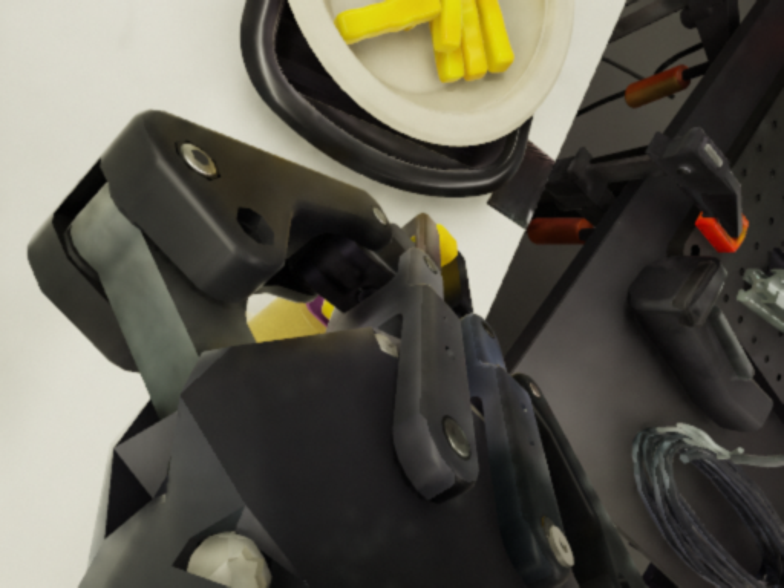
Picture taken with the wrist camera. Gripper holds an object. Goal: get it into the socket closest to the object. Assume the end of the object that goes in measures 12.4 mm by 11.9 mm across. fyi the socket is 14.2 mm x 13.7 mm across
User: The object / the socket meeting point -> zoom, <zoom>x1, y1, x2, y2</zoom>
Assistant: <zoom>240, 260, 400, 420</zoom>
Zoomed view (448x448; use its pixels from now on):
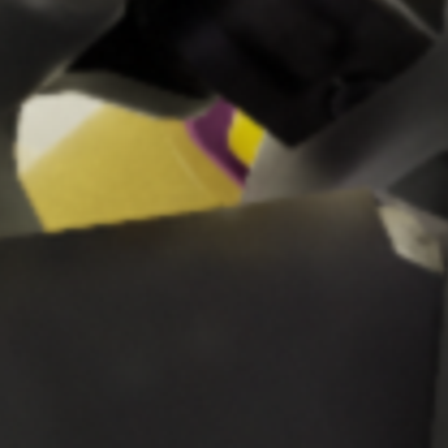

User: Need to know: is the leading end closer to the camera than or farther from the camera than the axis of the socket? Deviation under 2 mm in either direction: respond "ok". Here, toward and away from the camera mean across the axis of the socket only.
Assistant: Closer

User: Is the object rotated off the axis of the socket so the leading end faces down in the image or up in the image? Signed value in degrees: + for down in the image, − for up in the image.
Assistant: -4

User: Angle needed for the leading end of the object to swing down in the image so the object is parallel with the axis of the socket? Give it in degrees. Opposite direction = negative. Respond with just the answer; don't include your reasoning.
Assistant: 4

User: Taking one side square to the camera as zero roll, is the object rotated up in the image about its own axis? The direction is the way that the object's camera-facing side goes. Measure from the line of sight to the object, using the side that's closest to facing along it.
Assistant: No

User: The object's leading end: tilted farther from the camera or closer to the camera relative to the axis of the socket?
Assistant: Farther

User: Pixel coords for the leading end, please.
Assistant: (257, 146)

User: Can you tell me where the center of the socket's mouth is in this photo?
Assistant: (234, 141)

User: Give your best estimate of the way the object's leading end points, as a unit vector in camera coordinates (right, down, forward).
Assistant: [-0.75, 0.44, 0.50]

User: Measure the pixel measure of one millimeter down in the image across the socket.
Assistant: 7.4

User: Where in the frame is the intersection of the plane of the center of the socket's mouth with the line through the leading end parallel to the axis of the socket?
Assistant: (230, 166)
